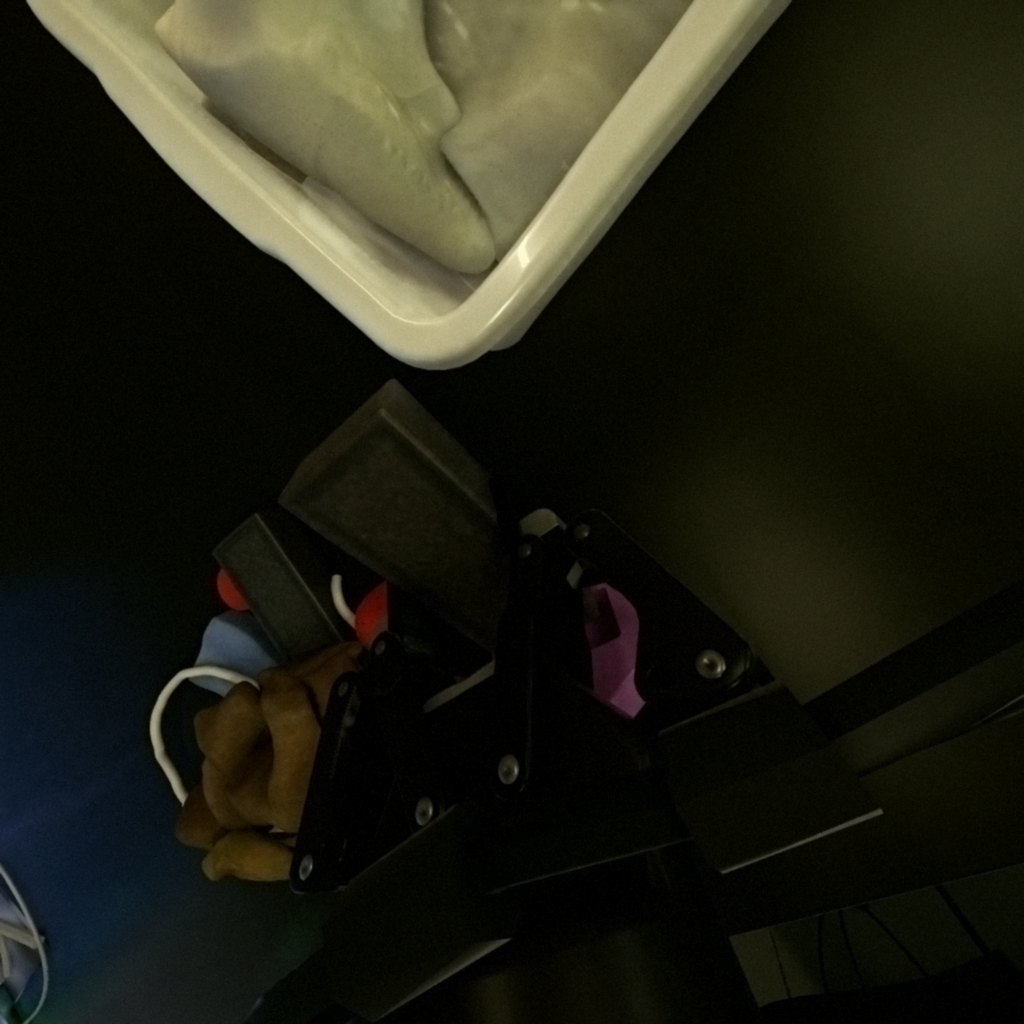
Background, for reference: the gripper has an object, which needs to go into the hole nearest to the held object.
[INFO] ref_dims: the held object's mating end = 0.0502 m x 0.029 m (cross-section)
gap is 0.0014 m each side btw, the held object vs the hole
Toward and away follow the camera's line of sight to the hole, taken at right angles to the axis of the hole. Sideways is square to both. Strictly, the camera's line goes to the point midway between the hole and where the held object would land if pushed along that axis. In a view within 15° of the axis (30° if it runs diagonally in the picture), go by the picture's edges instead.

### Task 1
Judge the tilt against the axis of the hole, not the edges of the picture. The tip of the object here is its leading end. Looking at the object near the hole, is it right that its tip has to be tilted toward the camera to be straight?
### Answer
Yes

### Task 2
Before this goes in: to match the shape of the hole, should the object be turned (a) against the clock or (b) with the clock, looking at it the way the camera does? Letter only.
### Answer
b

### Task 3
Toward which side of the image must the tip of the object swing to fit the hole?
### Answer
Left

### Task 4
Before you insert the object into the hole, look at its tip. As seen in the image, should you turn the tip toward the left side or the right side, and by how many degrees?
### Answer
The left side, 5 degrees

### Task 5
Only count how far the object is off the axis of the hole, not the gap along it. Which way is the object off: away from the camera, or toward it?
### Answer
away

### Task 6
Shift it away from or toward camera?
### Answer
Toward

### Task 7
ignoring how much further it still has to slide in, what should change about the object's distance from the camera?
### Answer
make it closer
